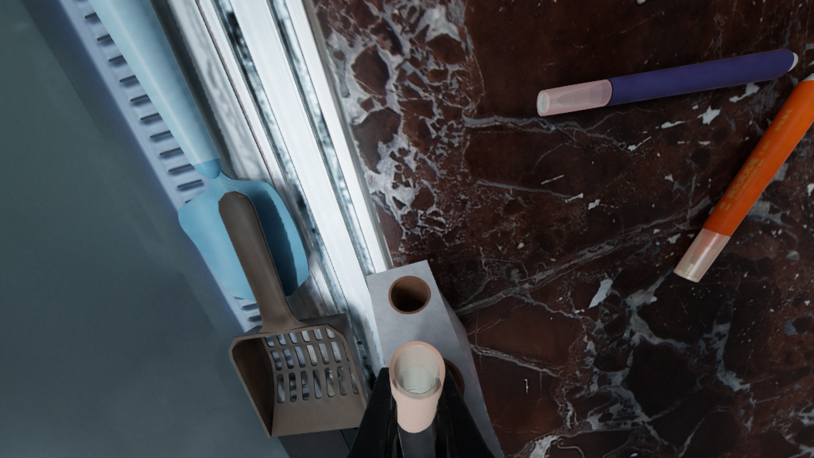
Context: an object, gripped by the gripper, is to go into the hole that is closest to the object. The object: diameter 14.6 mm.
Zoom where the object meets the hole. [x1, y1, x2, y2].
[340, 278, 520, 458]
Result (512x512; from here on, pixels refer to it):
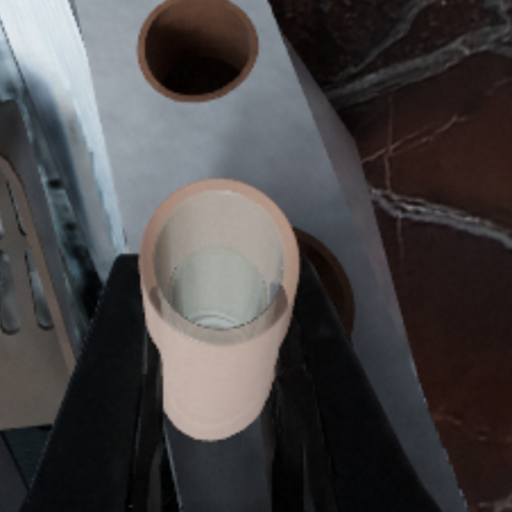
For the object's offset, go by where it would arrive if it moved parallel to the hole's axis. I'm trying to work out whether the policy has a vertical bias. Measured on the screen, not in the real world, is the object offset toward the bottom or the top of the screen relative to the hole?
Bottom
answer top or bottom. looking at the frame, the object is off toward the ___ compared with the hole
bottom
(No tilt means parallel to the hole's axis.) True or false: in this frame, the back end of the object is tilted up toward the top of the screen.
True
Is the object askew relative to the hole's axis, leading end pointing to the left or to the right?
left
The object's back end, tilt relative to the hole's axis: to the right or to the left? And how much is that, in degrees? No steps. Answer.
right, 3.7°
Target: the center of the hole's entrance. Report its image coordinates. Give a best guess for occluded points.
(276, 302)
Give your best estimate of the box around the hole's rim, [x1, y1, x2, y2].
[211, 232, 345, 380]
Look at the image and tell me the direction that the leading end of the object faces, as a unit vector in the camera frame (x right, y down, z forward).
[0.01, 0.72, 0.69]
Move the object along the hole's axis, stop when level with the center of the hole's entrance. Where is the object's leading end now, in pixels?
(217, 383)
